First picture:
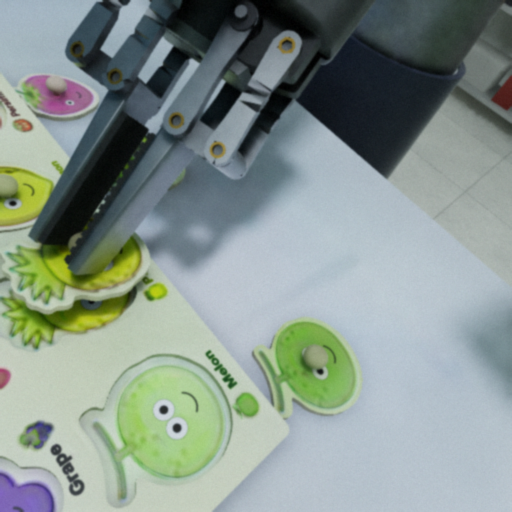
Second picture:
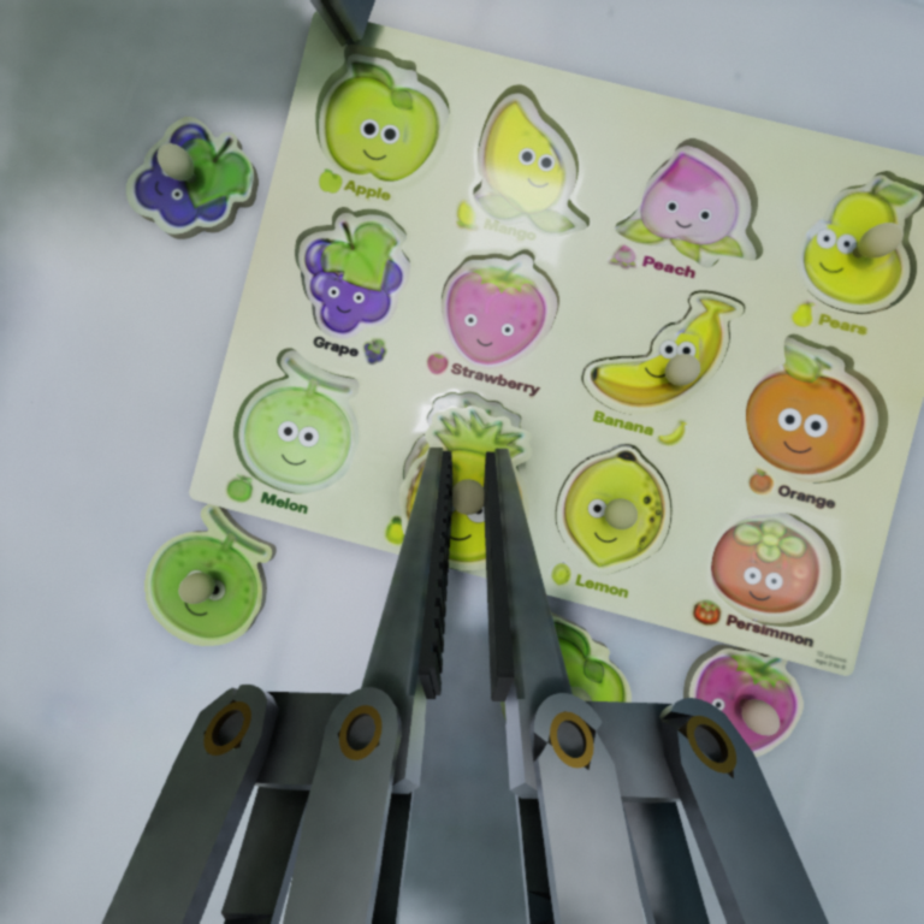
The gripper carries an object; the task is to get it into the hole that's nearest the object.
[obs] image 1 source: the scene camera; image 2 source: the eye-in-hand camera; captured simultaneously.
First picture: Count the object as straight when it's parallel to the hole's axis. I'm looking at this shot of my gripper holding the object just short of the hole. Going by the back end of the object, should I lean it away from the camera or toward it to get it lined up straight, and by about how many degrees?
Toward the camera, 4°
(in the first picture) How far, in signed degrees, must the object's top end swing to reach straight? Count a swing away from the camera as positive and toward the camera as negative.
-4°
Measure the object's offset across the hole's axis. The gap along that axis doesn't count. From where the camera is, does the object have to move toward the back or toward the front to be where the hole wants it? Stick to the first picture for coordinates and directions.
front
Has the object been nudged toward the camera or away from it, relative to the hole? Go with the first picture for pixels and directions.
Away from it
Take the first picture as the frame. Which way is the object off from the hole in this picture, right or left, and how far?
Right, 6 mm
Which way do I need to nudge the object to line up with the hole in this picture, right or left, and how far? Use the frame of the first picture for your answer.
Left, 6 mm
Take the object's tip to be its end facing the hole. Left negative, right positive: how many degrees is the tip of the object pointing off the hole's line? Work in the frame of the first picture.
-4°
